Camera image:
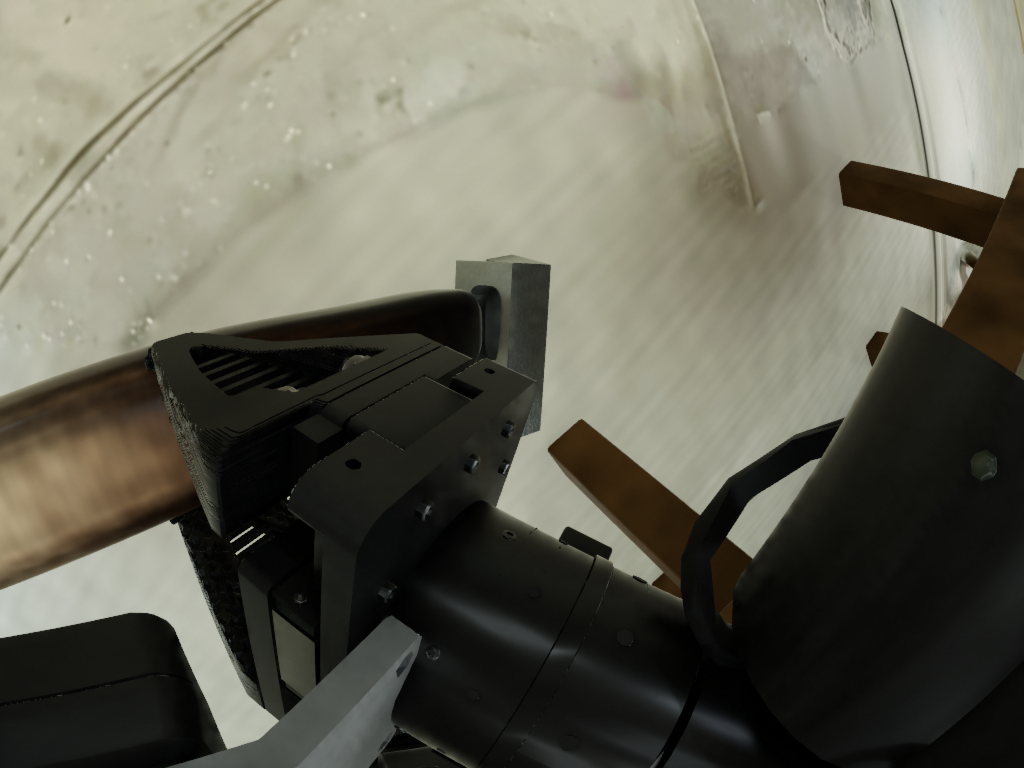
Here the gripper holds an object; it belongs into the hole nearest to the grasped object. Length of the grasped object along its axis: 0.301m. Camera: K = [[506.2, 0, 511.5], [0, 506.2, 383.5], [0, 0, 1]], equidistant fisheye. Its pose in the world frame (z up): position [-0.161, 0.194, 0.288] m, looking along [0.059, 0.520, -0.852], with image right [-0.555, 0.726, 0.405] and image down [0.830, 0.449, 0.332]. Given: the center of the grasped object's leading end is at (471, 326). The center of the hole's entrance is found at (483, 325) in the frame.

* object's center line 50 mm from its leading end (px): (400, 348)
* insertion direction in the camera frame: [0.66, -0.15, 0.73]
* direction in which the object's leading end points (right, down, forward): [0.55, -0.28, 0.79]
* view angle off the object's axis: 40°
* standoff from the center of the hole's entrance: 10.5 mm
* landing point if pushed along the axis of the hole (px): (486, 324)
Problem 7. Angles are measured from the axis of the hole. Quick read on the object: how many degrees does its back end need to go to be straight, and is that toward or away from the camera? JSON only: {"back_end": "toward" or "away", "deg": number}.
{"back_end": "away", "deg": 7}
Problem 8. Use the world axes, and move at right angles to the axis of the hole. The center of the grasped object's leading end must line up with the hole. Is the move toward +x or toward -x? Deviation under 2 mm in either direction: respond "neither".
neither
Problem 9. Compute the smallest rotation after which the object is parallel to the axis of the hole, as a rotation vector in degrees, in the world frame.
[9, 3, -5]
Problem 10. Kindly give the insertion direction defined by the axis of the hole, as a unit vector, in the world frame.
[-0.45, 0.80, -0.40]
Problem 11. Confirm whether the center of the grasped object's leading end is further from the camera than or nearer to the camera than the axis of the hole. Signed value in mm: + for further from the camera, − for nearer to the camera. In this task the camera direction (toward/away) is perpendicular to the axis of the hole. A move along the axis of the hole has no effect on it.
-2.2
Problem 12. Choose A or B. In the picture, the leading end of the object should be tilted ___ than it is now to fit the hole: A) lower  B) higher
A
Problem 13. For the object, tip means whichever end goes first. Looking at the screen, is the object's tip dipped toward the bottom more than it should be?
No
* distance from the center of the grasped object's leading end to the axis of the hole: 2.2 mm
